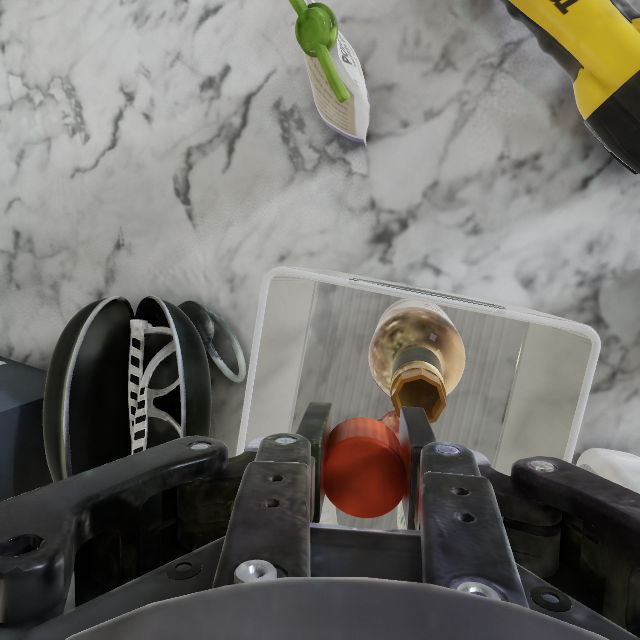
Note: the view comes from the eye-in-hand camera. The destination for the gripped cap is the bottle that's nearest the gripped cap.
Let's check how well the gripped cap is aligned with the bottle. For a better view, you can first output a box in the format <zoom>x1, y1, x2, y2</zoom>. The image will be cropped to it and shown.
<zoom>240, 320, 480, 560</zoom>
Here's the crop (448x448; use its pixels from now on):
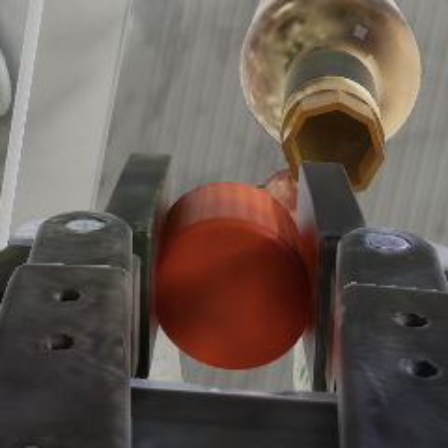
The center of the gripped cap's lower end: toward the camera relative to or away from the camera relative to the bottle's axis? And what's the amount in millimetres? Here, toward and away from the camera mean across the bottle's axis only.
10 mm away
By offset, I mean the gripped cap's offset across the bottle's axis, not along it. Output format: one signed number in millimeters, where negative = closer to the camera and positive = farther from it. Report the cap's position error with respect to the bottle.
10
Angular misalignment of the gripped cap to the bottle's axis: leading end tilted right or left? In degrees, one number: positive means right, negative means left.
-6.1
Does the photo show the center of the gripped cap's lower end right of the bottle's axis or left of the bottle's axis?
left
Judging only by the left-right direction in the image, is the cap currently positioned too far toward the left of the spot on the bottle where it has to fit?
Yes
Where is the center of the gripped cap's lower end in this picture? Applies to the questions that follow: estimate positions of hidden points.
(229, 249)
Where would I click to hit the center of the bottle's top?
(333, 151)
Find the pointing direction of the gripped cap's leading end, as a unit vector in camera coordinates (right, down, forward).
[0.07, -0.14, 0.99]
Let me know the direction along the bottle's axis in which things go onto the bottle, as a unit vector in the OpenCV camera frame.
[0.17, -0.11, 0.98]
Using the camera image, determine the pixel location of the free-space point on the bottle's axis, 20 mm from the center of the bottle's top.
(334, 181)
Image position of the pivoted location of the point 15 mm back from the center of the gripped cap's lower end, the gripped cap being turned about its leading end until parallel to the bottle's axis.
(220, 286)
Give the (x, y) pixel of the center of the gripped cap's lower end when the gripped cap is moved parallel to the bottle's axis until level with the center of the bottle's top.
(245, 189)
